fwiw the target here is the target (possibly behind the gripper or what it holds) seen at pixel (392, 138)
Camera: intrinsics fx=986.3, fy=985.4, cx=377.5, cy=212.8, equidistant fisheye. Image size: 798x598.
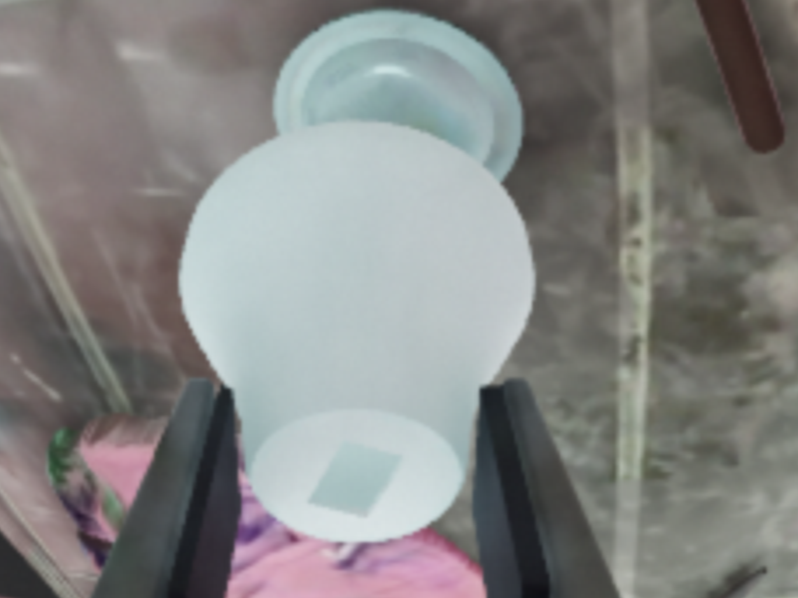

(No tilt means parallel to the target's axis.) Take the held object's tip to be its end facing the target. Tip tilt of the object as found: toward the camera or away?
As found, the tip is tilted 7° away from the camera.

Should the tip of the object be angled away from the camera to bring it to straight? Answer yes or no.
no

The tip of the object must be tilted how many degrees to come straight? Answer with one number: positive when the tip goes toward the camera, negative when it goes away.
+7°

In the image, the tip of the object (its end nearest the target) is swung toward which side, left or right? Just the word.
left

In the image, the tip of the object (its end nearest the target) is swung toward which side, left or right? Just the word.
left

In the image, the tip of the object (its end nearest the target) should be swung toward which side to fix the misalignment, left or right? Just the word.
right
